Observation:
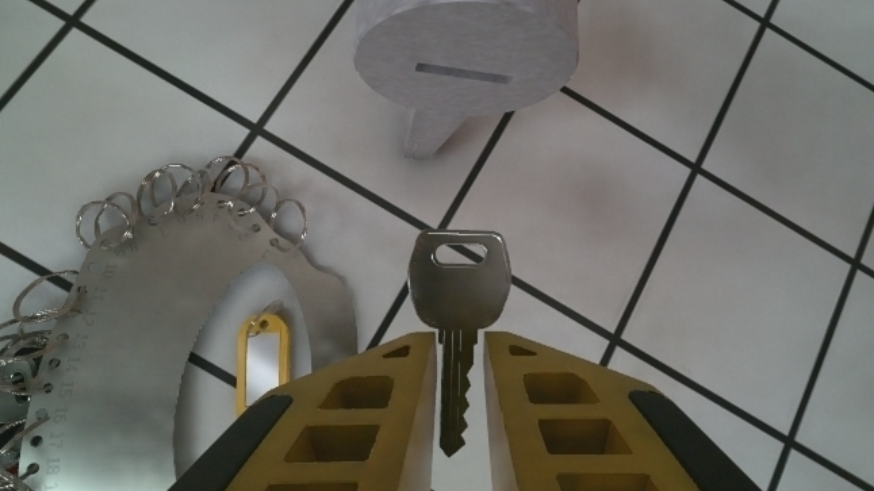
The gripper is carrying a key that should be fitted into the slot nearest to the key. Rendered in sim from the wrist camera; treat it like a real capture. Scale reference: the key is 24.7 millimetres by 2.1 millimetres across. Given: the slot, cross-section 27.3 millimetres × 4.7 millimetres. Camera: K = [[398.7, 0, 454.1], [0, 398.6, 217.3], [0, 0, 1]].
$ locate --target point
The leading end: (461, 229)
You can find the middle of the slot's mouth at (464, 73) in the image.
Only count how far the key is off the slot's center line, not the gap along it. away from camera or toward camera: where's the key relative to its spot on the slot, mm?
toward camera, 9 mm
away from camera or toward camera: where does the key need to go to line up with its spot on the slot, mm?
away from camera, 9 mm
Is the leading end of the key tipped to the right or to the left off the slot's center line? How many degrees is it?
right, 1°
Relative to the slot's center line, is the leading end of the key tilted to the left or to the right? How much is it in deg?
right, 1°
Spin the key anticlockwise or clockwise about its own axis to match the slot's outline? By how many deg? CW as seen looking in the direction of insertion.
clockwise, 9°
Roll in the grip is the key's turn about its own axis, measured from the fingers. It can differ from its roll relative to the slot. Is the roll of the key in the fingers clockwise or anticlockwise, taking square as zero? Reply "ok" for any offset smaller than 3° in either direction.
clockwise
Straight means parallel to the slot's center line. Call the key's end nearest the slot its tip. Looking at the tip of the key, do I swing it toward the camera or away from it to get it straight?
Away
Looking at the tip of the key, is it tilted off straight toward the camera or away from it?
Toward
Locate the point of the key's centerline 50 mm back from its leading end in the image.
(454, 445)
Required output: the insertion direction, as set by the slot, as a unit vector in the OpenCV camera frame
[0.02, -0.99, 0.14]
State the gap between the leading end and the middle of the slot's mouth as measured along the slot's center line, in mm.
44 mm
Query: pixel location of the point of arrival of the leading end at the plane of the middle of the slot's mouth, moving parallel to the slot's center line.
(464, 56)
